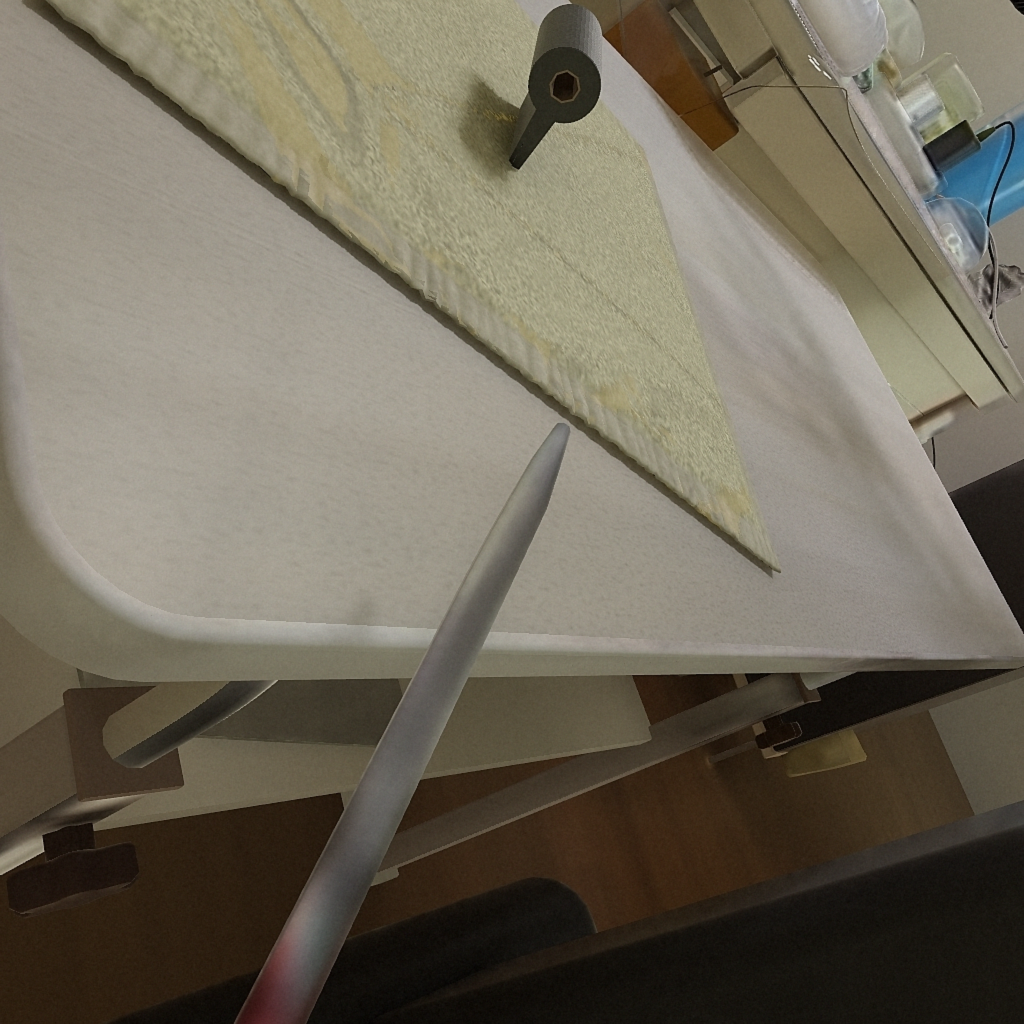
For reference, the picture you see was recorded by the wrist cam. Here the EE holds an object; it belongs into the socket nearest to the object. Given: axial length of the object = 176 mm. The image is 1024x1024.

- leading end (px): (563, 427)
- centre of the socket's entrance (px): (564, 86)
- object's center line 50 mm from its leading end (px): (439, 669)
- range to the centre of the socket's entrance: 30.2 cm
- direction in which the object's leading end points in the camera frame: [0.35, -0.67, 0.66]
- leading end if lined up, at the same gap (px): (527, 413)
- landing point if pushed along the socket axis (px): (584, 95)
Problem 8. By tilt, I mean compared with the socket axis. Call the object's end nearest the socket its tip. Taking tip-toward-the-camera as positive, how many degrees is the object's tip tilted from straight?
5 degrees
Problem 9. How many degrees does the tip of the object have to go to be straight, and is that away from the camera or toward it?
5°, away from the camera
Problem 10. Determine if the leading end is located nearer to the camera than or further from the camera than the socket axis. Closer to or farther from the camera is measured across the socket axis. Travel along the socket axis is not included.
further
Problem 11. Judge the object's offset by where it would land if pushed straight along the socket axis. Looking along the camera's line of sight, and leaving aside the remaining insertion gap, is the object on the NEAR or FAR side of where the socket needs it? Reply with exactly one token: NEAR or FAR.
FAR
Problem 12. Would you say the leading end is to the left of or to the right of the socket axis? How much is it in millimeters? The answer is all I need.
right, 6 mm
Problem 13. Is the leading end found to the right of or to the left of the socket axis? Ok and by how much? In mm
right, 6 mm
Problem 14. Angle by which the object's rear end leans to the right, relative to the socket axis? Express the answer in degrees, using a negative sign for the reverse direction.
-16
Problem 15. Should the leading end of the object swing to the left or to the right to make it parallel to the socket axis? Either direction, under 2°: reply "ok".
left
